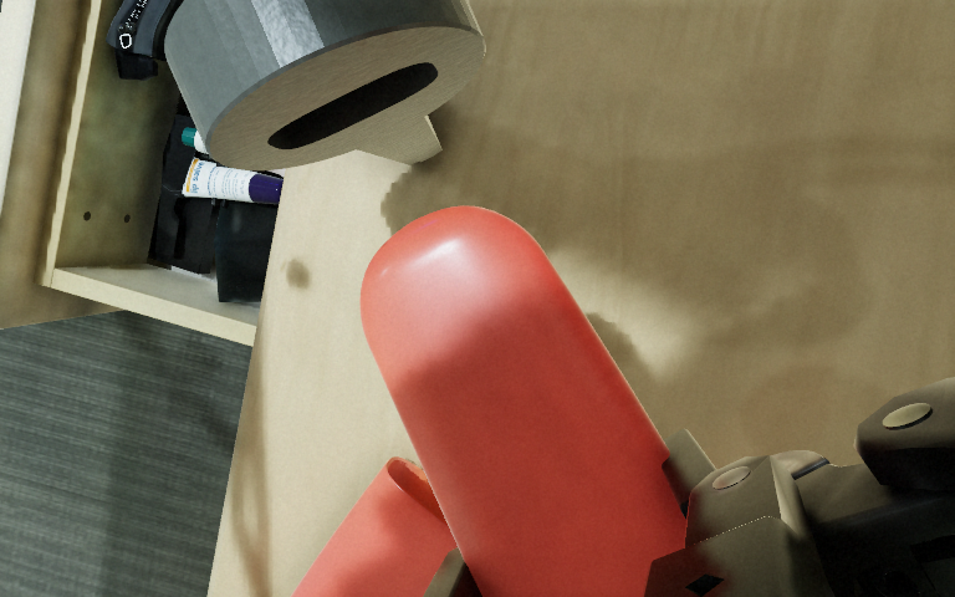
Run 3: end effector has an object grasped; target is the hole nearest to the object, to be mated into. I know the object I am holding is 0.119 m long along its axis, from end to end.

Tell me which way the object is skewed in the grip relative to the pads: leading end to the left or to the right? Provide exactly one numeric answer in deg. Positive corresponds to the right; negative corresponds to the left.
+2
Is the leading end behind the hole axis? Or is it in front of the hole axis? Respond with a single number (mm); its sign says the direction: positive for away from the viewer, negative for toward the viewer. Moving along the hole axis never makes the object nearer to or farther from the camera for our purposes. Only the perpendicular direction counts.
-8.1
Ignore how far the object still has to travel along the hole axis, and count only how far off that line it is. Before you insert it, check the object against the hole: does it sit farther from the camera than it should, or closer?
Closer
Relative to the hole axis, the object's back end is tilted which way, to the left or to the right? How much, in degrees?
right, 4°
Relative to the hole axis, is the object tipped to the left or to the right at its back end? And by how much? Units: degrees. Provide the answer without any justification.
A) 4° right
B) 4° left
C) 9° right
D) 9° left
A
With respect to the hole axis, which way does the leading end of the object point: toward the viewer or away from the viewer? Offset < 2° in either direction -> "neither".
away
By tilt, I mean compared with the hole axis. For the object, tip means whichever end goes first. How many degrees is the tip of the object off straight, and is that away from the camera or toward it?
8°, away from the camera
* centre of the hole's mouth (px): (353,108)
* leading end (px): (416,224)
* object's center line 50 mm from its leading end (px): (544,468)
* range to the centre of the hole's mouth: 13.0 cm
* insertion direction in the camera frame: [-0.40, -0.92, -0.02]
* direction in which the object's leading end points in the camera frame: [-0.47, -0.88, 0.11]
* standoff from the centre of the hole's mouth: 26.8 mm
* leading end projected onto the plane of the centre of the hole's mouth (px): (358,90)
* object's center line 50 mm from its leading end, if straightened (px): (522,469)
